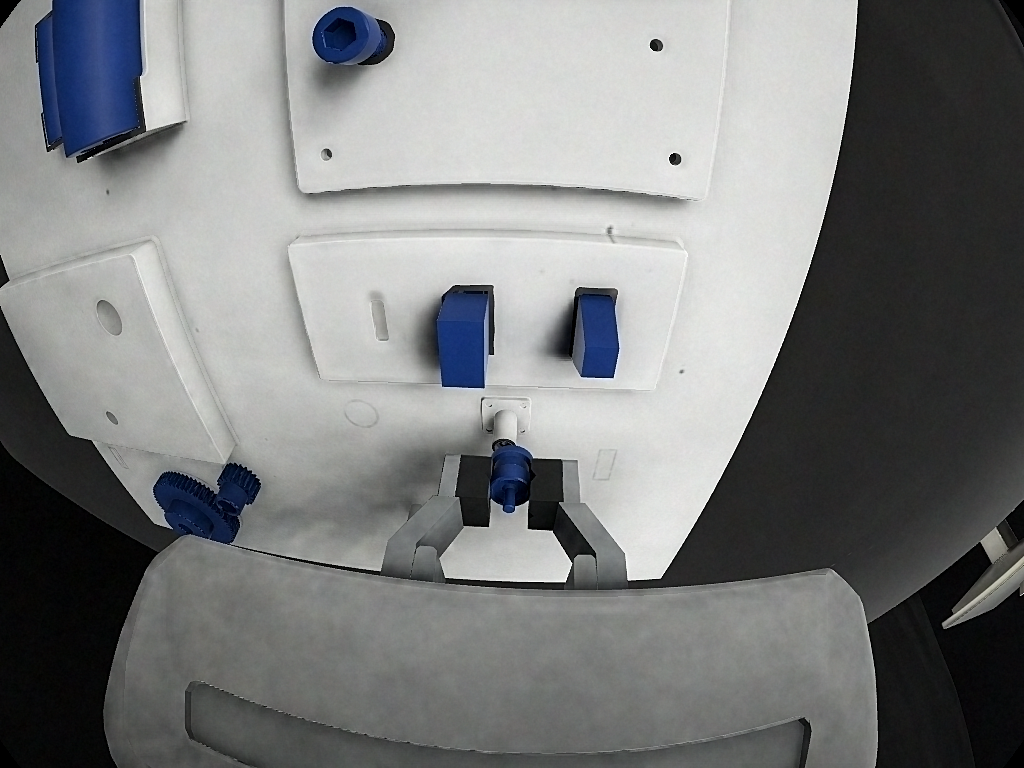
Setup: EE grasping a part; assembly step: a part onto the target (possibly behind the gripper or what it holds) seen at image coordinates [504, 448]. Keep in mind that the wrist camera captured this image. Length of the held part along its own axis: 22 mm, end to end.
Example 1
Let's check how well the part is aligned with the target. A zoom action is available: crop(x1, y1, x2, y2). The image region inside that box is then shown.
crop(450, 420, 560, 530)
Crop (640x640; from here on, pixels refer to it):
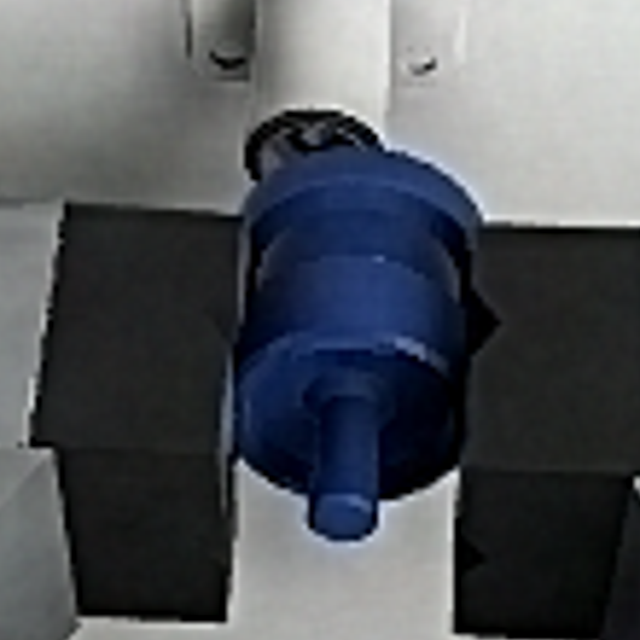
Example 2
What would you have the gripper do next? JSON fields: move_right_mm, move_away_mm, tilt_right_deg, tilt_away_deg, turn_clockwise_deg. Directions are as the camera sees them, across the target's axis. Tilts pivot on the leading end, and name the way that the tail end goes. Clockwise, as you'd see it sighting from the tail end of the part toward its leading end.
{"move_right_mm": -2.9, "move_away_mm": 0.2, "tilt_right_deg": 1, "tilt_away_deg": 7, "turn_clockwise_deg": 0}
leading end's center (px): (360, 239)
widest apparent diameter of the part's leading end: 255 px
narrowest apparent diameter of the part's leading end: 191 px
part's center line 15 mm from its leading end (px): (348, 424)
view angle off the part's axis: 41 degrees
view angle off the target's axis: 47 degrees
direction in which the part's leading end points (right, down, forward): [0.04, -0.51, 0.86]
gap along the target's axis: 5.9 mm
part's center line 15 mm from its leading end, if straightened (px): (353, 447)
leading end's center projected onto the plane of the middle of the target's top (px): (363, 164)
